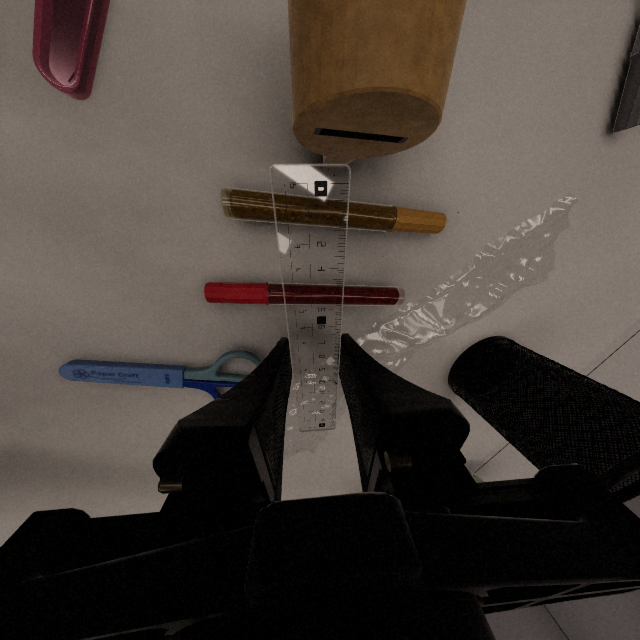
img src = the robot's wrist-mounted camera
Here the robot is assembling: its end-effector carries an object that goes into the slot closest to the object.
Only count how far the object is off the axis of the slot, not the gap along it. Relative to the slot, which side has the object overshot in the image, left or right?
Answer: Left

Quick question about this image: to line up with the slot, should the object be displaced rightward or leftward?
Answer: It should be displaced rightward.

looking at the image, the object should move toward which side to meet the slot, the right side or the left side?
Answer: the right side

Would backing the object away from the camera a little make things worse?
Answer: No

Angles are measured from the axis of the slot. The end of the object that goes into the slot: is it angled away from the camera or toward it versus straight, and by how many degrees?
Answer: Toward the camera, 5.2°
